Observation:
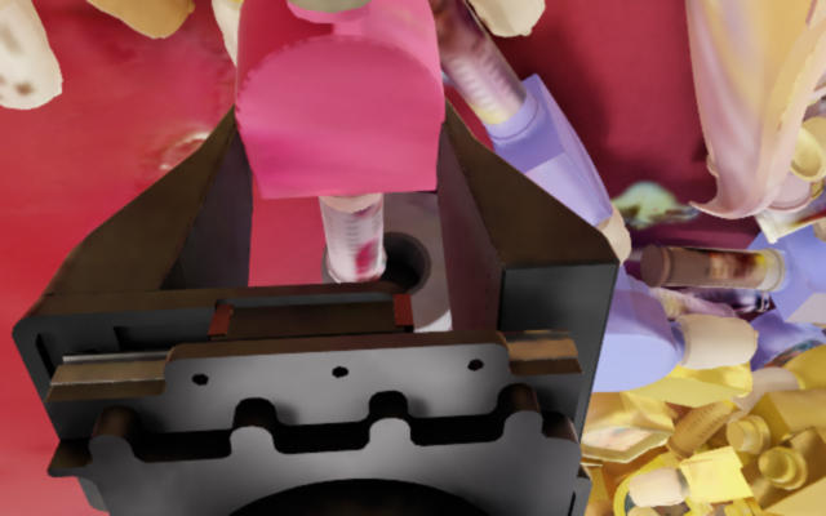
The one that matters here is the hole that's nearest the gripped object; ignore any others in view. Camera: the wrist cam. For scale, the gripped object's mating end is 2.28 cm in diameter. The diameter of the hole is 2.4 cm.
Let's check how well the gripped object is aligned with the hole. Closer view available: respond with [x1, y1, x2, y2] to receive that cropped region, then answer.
[210, 90, 450, 330]
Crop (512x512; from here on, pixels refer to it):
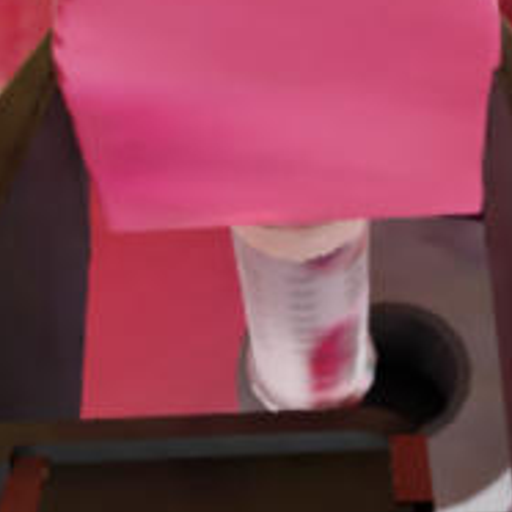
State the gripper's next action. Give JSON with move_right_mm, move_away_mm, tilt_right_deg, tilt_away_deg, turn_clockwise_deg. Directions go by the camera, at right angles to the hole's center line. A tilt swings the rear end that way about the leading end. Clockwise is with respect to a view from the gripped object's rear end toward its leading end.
{"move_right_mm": 14.7, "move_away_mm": -0.9, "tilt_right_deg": 0, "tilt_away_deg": 0, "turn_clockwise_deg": 0}
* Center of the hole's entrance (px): (392, 372)
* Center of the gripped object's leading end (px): (312, 366)
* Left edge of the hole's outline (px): (325, 373)
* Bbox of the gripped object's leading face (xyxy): [248, 309, 375, 424]
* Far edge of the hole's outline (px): (390, 313)
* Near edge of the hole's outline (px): (393, 433)
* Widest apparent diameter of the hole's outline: 132 px
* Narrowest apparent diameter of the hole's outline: 118 px
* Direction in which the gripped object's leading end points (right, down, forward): [-0.04, 0.43, 0.90]
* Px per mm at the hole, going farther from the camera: 4.9
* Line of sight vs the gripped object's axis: 25°
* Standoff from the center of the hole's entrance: 0.1 cm
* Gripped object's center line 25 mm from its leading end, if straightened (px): (307, 302)
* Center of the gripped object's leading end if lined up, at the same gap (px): (392, 369)
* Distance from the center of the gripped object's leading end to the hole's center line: 1.5 cm
